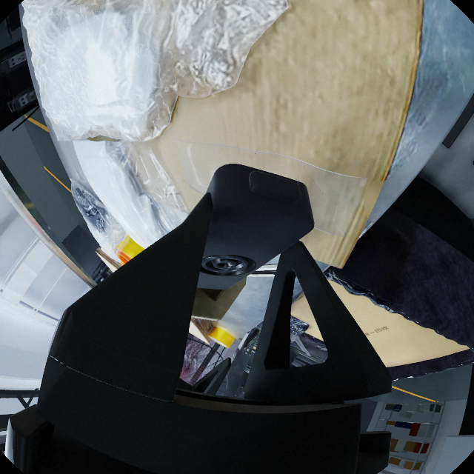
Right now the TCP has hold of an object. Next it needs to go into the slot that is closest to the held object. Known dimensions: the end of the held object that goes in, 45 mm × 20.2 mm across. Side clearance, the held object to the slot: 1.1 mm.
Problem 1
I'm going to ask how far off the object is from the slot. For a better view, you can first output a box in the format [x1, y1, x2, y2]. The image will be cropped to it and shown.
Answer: [150, 180, 320, 350]
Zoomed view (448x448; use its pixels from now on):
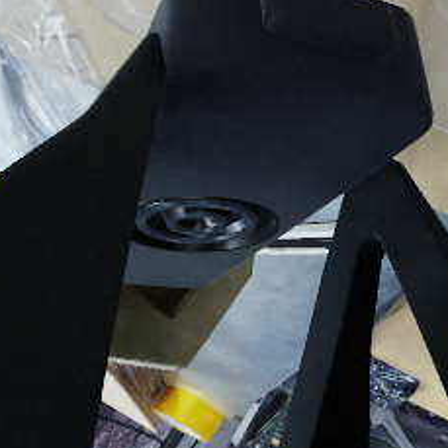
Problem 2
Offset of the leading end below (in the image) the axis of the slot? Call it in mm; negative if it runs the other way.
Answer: +2.7
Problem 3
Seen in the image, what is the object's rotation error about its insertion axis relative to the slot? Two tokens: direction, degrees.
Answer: anticlockwise 35
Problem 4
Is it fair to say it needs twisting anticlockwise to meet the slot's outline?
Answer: No
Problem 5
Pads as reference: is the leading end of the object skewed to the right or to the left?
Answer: right
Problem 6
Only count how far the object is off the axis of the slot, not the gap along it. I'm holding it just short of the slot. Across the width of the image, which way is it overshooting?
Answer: To the left.
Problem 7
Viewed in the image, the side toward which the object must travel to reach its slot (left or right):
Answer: Right
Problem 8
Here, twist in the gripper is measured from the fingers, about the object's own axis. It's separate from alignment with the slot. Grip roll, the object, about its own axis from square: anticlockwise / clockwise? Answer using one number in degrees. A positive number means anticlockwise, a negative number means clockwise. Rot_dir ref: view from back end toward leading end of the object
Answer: +14
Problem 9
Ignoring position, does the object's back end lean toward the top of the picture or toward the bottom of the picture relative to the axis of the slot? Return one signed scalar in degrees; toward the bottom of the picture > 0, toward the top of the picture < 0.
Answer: -1
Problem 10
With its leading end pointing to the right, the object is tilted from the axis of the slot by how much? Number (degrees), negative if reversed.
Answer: 0
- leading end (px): (138, 256)
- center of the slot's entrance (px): (138, 253)
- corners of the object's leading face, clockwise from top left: (84, 221), (193, 233), (192, 289), (80, 279)
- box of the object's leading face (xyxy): [80, 221, 193, 289]
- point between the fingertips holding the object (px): (268, 120)
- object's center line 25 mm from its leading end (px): (157, 235)
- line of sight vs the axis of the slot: 19°
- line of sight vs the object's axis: 19°
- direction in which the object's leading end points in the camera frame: [-0.36, 0.41, 0.84]
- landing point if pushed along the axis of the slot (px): (133, 260)
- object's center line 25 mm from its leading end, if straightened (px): (157, 236)
